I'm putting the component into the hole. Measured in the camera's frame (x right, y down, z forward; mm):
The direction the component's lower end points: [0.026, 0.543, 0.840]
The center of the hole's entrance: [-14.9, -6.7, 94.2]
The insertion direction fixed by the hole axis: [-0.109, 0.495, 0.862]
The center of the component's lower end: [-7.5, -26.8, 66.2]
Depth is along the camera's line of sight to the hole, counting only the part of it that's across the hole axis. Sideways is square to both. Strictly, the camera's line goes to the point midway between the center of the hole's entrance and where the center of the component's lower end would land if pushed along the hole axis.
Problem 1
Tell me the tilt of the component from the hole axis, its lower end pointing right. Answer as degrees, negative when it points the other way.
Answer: 7
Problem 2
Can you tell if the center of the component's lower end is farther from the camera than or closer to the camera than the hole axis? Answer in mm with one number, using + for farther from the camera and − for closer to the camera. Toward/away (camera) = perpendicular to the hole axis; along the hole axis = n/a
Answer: 3
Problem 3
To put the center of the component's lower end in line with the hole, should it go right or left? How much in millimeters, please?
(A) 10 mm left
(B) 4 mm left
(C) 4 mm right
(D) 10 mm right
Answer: B
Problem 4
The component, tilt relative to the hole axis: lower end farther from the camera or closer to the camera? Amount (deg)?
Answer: Closer, 4°
